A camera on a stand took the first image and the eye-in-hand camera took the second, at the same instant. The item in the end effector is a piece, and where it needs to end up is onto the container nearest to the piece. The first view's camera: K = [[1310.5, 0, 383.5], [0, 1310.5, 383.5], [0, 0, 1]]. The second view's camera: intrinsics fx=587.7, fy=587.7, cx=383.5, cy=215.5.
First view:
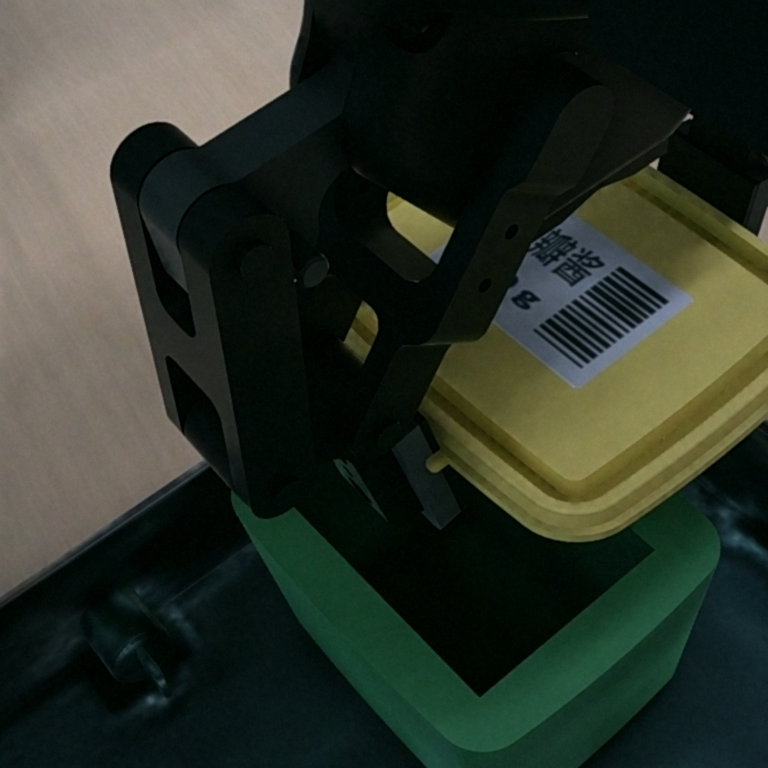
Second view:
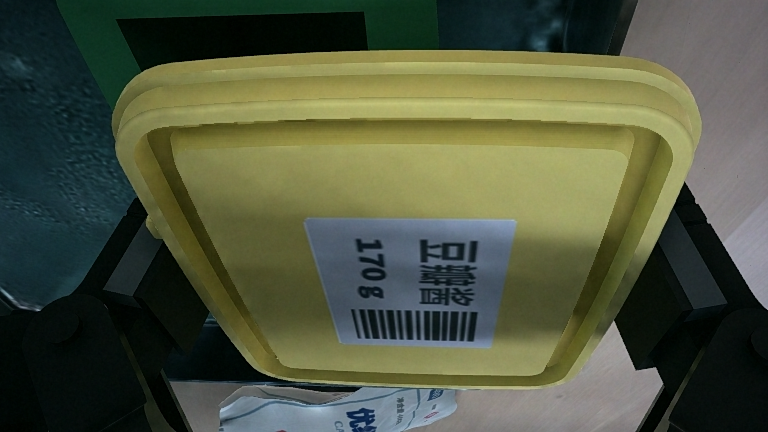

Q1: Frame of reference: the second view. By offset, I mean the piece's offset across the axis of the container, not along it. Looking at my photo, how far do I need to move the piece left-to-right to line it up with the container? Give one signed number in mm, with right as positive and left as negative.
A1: -24.7 mm

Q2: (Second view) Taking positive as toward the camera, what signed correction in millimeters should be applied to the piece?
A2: -11.2 mm

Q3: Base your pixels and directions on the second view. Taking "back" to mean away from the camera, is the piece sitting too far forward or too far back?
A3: too far forward
